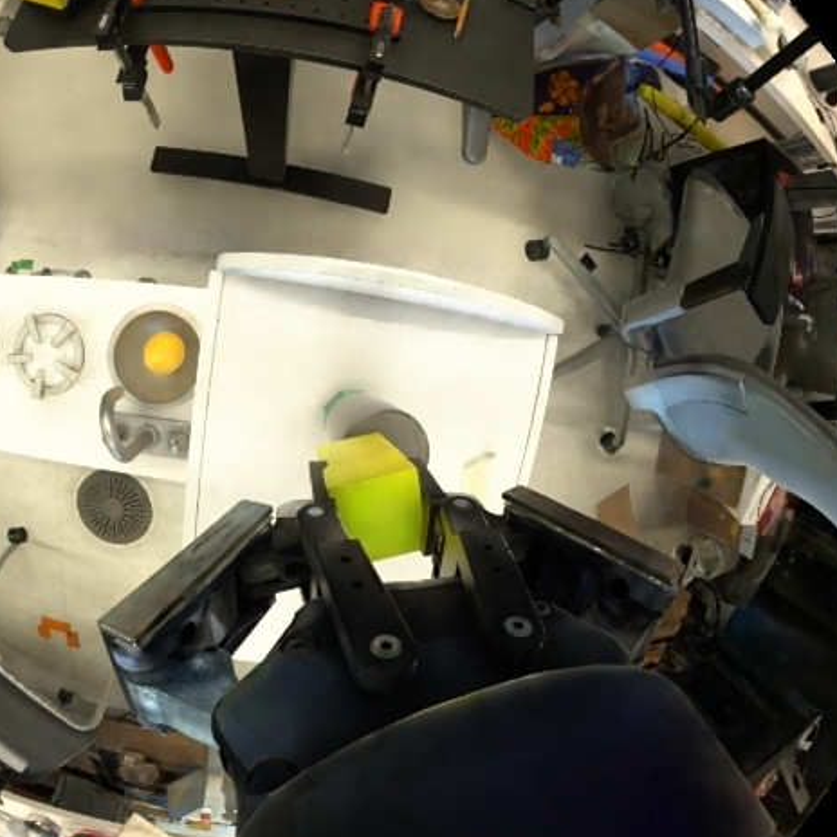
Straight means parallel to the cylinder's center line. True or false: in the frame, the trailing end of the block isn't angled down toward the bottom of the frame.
True
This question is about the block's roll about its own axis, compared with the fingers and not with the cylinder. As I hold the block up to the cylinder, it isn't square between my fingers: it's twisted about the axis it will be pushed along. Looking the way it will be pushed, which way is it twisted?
Counterclockwise
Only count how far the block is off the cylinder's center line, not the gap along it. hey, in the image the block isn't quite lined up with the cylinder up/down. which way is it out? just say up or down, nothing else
down
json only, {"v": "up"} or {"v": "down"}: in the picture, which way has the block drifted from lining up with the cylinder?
{"v": "down"}
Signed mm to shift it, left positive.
-16.1 mm
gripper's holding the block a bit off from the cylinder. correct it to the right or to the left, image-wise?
to the right
